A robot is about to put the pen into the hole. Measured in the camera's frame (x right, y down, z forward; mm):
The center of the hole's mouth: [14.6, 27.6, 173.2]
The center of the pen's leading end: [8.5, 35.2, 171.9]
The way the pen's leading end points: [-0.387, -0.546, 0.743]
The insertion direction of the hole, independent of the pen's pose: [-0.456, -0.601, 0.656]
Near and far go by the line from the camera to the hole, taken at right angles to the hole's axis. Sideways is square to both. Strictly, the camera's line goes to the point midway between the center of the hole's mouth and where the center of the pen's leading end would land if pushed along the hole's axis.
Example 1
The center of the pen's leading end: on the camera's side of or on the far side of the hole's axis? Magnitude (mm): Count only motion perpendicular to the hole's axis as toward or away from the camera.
far side, 1 mm
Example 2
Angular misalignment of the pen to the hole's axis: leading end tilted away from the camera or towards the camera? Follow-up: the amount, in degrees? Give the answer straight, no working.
away, 6.9°
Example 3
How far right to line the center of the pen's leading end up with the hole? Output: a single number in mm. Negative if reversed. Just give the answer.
+9
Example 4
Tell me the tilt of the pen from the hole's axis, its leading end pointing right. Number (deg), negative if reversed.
+1.7
